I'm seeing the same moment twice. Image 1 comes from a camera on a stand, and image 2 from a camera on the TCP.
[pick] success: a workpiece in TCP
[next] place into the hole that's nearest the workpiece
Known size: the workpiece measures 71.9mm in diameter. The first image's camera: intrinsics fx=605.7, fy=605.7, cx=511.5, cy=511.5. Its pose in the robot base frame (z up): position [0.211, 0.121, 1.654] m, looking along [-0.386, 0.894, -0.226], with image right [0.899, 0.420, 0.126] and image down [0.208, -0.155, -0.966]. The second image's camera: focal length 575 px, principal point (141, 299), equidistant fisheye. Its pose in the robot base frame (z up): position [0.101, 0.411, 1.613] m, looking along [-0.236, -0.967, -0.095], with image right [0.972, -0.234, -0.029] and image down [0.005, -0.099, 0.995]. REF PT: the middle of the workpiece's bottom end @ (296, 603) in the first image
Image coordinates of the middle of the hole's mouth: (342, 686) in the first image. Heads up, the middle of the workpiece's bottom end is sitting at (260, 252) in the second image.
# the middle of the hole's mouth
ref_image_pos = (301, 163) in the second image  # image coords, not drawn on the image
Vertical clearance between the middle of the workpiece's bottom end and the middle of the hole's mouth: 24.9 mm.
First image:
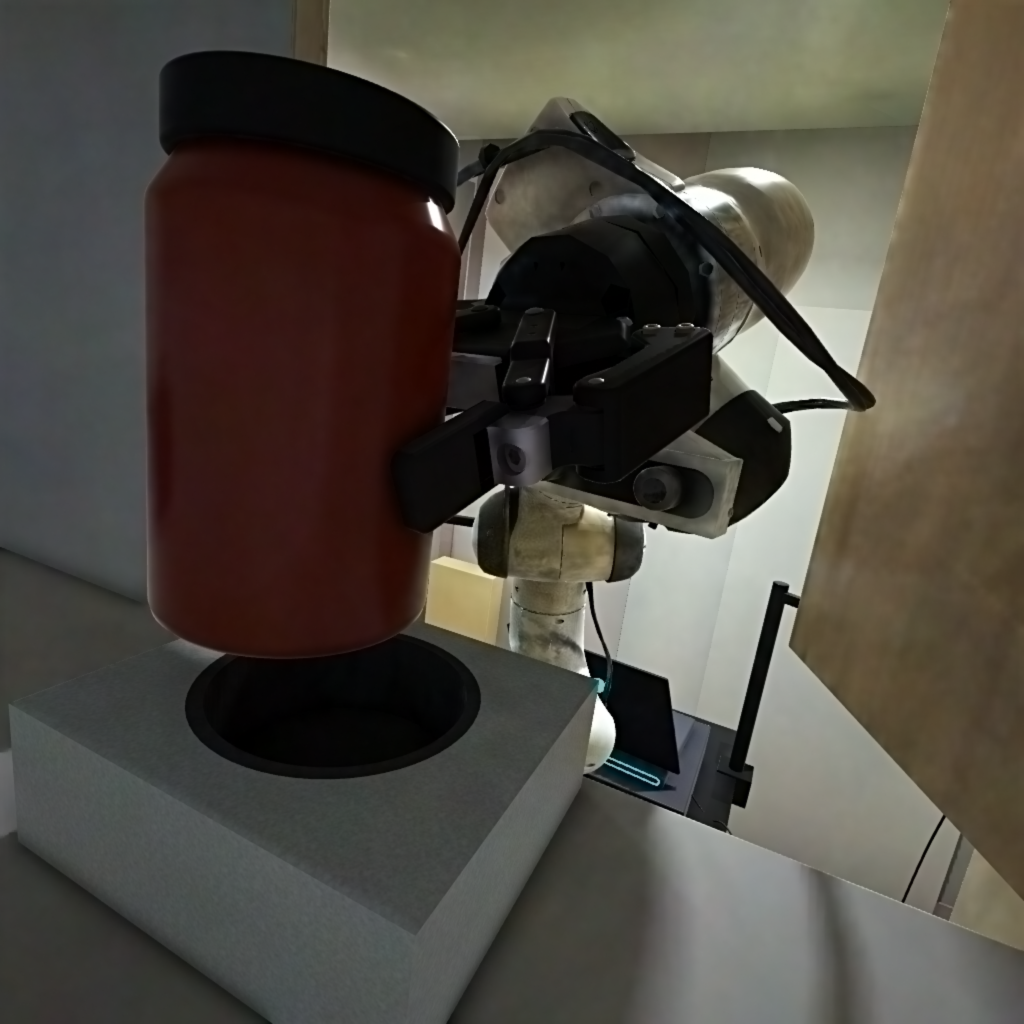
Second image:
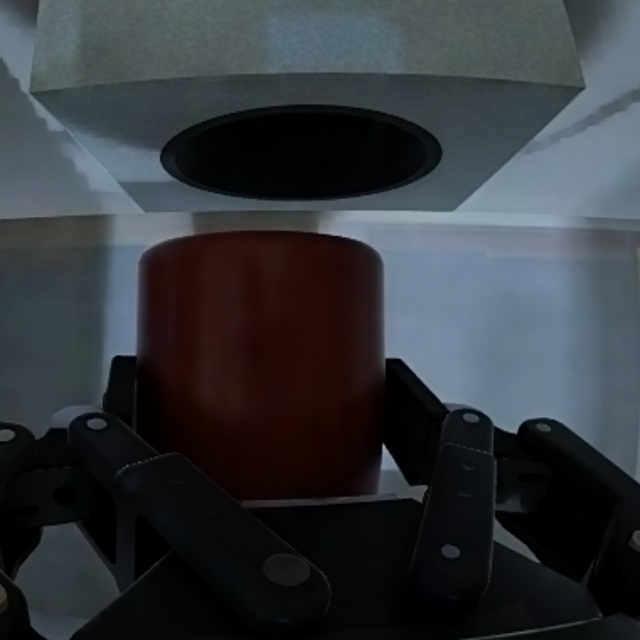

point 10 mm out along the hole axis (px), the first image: (344, 655)
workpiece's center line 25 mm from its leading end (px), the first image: (300, 518)
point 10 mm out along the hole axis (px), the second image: (302, 197)
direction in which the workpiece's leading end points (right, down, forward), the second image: [0.02, -1.00, 0.09]
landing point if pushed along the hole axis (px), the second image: (259, 171)
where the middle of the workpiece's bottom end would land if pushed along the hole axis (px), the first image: (292, 682)
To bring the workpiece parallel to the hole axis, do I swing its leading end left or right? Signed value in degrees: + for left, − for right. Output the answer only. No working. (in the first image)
0
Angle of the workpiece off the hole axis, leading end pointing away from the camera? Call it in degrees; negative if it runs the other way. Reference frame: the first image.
0
